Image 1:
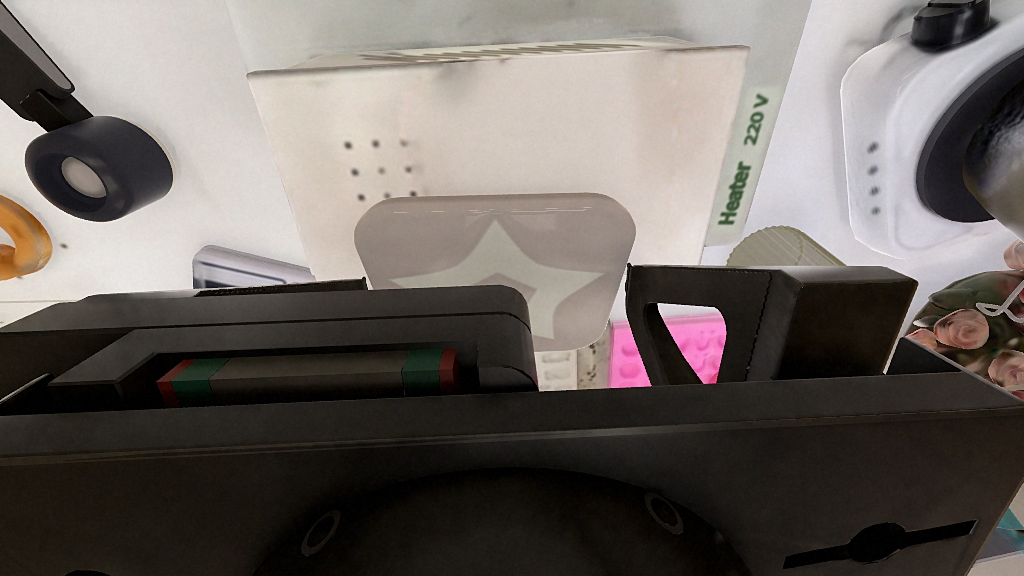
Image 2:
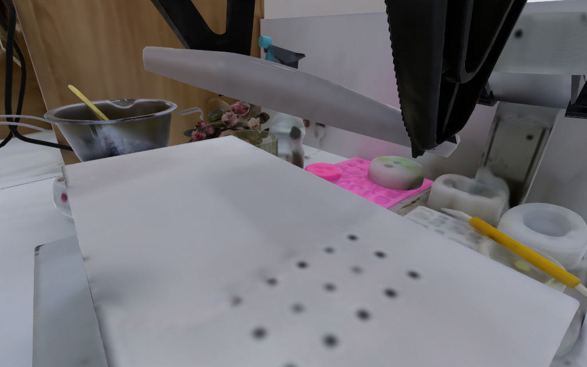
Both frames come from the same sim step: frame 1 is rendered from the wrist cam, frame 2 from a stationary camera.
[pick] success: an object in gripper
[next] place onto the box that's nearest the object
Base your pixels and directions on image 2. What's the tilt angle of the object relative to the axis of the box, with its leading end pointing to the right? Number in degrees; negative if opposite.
-15.7
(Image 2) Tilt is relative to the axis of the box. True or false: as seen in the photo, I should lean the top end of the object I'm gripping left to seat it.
True
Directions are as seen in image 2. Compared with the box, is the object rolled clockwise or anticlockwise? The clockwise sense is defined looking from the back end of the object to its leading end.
Clockwise
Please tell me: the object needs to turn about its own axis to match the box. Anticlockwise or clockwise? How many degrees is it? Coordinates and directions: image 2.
Anticlockwise, 1.7°
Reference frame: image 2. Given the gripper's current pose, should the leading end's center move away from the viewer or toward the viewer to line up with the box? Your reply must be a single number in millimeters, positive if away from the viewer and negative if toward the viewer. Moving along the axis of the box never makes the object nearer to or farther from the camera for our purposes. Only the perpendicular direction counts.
-7
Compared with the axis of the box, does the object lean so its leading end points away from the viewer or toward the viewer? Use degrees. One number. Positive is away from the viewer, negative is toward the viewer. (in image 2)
-9.5
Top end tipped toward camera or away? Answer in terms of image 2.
away
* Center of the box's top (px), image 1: (505, 187)
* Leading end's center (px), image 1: (497, 281)
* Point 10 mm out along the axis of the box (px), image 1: (506, 198)
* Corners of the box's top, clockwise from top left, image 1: (240, 71), (755, 45), (699, 271), (319, 293)
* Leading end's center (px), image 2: (293, 112)
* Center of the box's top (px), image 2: (233, 210)
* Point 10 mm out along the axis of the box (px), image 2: (231, 181)
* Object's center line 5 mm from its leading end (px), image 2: (298, 96)
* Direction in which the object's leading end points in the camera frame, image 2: [-0.27, 0.93, 0.24]
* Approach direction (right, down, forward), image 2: [-0.02, 0.90, 0.43]
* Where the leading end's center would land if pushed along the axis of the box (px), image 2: (292, 197)
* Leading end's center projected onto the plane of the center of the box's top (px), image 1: (496, 238)
